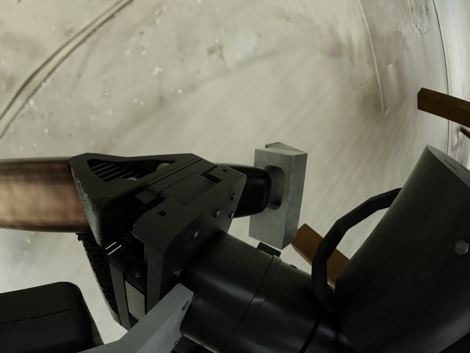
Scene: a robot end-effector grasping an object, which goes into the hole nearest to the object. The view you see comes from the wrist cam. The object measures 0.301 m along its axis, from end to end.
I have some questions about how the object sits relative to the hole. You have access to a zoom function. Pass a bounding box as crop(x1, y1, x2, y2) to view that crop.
crop(220, 130, 320, 230)
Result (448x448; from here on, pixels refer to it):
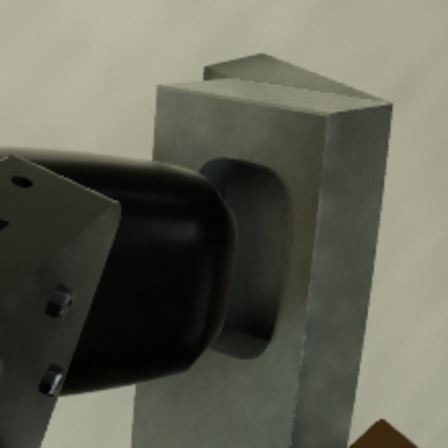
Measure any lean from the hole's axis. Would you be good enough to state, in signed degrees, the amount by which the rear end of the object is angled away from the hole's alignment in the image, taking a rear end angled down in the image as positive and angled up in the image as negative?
-13.2°
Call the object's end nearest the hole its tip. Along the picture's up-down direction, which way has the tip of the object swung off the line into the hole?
Downward
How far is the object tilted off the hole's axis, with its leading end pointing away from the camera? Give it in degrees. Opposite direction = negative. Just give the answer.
-17.0
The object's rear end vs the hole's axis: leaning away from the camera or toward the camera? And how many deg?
17.0° away
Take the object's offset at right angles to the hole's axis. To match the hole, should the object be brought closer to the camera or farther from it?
Farther
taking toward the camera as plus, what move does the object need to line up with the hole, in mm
-2.1 mm
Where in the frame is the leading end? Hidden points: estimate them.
x=214, y=269
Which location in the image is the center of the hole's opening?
x=233, y=259
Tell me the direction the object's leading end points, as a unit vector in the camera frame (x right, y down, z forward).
[0.88, 0.00, 0.47]
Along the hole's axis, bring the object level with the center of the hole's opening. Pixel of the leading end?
x=242, y=259
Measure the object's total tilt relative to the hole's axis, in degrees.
21.4
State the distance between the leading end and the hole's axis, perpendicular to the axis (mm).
2.2
